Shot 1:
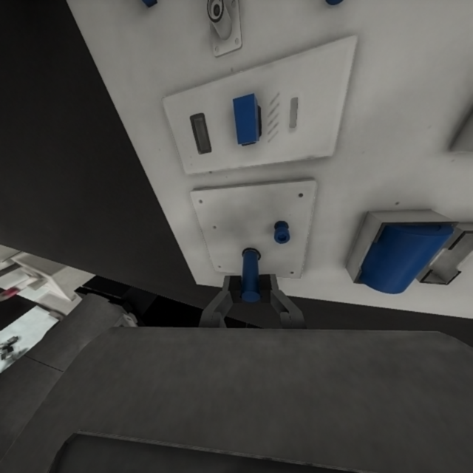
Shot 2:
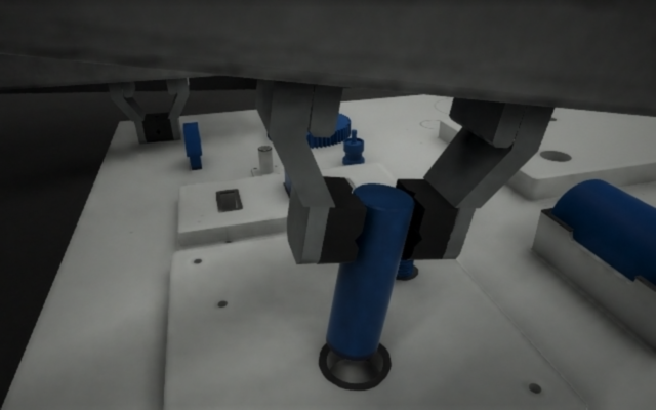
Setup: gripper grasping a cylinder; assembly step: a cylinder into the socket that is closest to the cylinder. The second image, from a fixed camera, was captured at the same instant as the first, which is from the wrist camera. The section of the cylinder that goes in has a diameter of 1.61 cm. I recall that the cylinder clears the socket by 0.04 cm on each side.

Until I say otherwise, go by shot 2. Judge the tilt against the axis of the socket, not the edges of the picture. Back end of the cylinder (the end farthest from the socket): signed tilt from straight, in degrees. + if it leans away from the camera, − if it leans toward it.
3°
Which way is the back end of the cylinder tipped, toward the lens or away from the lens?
Away from the lens
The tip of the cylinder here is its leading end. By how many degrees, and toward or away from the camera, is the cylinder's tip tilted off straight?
3 degrees, toward the camera.
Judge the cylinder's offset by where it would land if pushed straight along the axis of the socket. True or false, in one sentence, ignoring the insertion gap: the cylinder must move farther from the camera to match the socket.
False, it must not move farther from the camera.
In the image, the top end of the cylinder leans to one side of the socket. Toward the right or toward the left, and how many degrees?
Toward the right, 9°
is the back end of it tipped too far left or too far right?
right
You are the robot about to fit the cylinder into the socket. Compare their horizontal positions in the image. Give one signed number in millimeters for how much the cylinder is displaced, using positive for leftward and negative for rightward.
+1.1 mm
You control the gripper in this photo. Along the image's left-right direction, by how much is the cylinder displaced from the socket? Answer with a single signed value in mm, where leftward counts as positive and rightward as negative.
+1.1 mm
